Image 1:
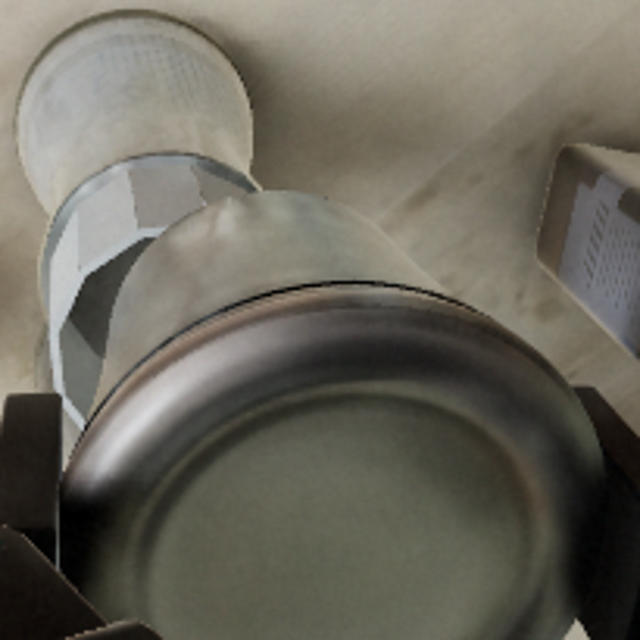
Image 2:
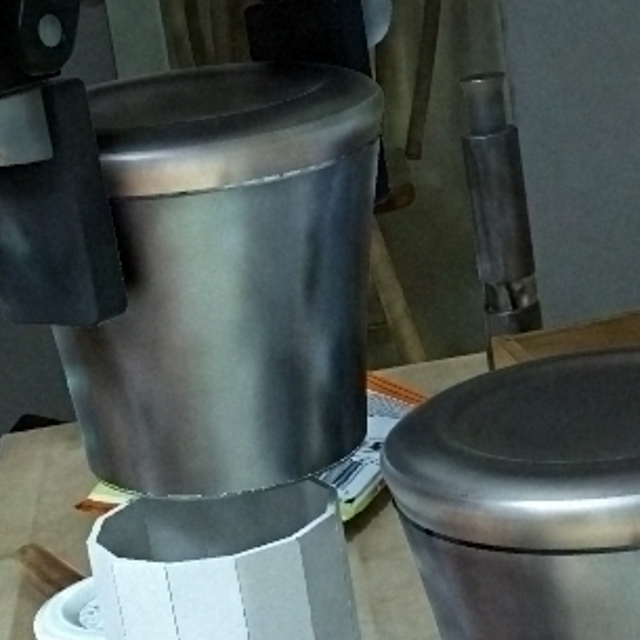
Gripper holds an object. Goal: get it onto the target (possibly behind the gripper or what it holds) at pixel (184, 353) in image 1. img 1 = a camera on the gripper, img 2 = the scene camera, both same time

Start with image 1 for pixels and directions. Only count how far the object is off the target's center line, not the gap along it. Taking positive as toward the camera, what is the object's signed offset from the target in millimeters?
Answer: +1.1 mm
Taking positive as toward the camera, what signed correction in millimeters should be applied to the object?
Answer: -1.1 mm
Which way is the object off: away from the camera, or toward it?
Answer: toward
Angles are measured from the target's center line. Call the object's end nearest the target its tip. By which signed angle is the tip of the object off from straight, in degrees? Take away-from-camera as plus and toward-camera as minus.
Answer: -3.4°
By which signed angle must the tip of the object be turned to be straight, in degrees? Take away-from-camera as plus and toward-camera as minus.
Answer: +3.4°
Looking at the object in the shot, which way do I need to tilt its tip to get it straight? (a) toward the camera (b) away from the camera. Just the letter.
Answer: b
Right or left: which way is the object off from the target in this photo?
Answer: It's off to the right.
